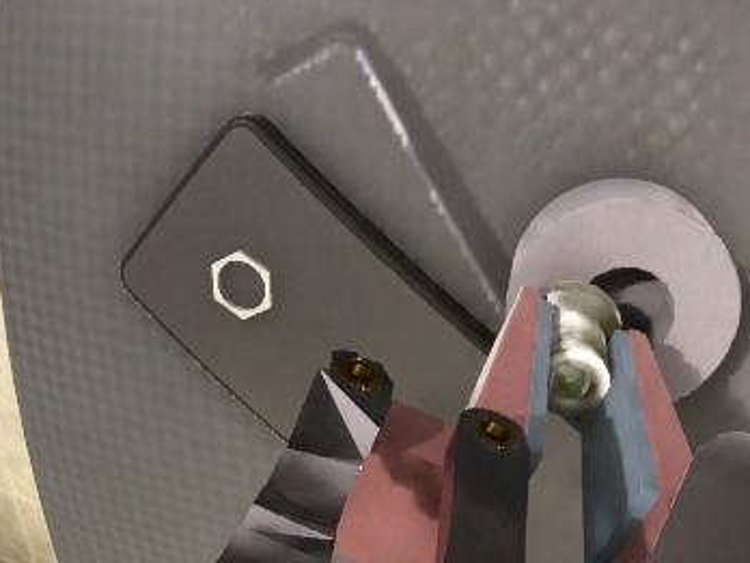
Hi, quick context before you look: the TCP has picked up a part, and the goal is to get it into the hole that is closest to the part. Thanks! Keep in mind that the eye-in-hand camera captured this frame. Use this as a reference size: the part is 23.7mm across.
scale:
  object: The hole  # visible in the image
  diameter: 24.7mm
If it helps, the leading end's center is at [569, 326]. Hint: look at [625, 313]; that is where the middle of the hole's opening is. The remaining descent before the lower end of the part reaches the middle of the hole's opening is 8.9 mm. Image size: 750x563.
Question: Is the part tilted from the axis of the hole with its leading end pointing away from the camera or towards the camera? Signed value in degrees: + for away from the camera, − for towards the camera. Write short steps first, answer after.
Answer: Leading end at [569, 326]
20 mm back along its center line: [570, 365]
If it were straight, that would be at [570, 365]
The difference has a component of 0.6 px away from the camera
At about 4.19 px/mm, that's 0.6 / 4.19 = 0.1 mm
Its rear end leans asin(0.1 / 20) = 0° that way
Final answer: 0
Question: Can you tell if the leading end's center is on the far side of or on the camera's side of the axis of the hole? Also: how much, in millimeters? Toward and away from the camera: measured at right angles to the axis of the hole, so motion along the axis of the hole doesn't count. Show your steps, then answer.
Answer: Leading end at [569, 326], hole at [625, 313]
Gap along the axis ≈ 8.9 mm
Pushed straight in, it lands at [569, 312]
Its miss has a component of 9.2 px towards the camera
Scale that way ≈ 3.68 px/mm
Offset = 9.2 / 3.68 = 2.5 mm
Final answer: camera's side, 2.5 mm
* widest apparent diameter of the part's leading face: 103 px
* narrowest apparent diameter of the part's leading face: 90 px
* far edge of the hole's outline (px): [630, 358]
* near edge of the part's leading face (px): [562, 279]
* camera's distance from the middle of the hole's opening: 17.7 cm
